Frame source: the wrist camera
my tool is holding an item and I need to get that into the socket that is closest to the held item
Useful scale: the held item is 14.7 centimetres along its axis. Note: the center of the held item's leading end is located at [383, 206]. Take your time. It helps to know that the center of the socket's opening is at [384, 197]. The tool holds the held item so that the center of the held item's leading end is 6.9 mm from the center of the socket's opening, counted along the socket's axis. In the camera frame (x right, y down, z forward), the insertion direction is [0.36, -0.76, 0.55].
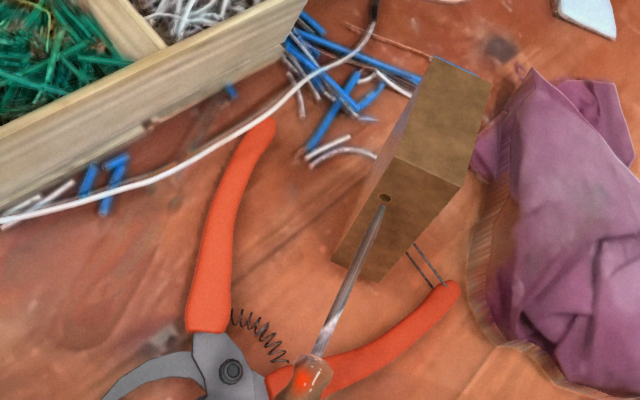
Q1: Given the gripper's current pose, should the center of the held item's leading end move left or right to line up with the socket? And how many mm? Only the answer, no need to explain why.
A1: Left, 0.5 mm
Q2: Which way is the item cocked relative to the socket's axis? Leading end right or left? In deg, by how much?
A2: Right, 2 degrees
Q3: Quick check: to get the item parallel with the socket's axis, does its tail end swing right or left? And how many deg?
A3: Right, 2 degrees
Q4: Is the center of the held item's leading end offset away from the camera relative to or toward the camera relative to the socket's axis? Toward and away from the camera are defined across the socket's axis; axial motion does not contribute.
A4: Toward
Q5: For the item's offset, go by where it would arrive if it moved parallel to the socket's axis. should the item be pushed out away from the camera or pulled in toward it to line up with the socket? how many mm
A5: pushed out away from the camera, 3.4 mm
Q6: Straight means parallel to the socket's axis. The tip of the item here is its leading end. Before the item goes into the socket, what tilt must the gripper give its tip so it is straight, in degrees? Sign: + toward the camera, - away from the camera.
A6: -10°
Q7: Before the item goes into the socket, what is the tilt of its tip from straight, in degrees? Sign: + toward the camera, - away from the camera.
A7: +10°
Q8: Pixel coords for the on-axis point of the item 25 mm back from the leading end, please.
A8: [359, 259]
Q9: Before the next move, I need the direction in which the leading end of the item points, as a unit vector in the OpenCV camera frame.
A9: [0.41, -0.82, 0.39]
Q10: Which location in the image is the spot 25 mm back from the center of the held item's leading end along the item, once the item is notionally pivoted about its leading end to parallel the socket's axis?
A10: [363, 256]
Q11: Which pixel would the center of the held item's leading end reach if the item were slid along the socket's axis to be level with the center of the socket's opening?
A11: [387, 193]
